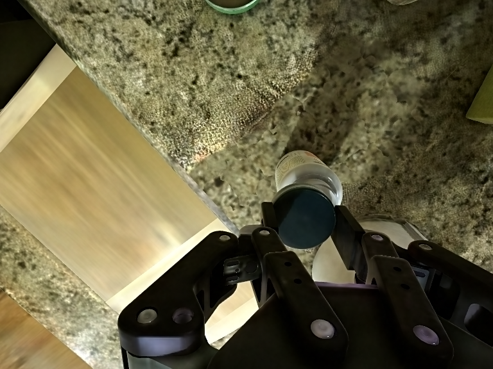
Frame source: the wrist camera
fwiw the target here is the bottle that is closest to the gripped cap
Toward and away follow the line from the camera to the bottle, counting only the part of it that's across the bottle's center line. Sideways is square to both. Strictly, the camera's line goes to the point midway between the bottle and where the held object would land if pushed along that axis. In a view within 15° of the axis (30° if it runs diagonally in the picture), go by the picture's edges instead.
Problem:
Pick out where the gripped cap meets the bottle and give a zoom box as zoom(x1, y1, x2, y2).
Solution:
zoom(230, 140, 380, 290)
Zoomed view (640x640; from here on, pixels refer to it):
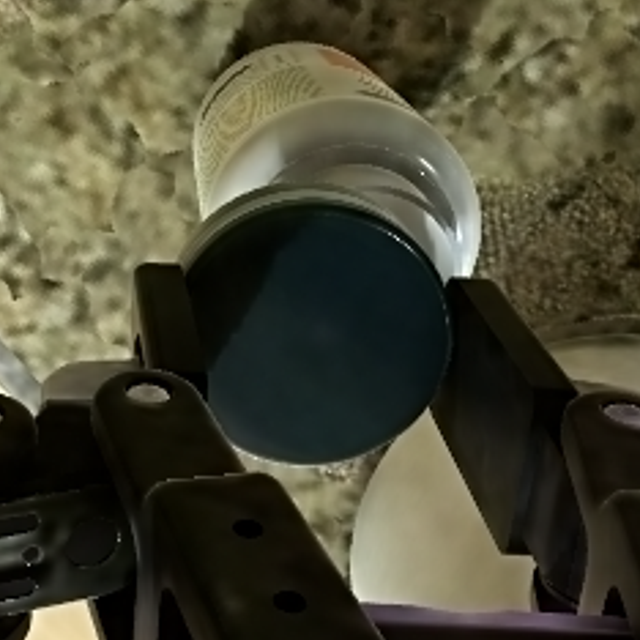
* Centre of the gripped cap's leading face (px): (297,308)
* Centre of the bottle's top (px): (365,276)
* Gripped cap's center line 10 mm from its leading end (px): (307,333)
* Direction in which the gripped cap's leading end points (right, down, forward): [0.05, -0.27, 0.96]
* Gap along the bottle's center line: 18.4 mm
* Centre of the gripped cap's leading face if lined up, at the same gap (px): (386,317)
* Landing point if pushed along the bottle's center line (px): (284,268)
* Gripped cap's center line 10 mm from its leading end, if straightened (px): (306,333)

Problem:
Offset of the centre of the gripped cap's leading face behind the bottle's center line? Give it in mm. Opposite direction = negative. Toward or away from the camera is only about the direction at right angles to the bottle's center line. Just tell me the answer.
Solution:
-6.7

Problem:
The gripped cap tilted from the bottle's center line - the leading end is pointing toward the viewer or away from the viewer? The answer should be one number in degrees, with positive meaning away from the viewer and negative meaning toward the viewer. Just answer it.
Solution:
-1

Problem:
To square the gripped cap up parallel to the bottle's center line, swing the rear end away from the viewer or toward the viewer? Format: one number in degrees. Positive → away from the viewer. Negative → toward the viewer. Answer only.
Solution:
-1

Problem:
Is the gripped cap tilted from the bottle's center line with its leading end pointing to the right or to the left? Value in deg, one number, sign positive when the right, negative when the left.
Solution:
-1
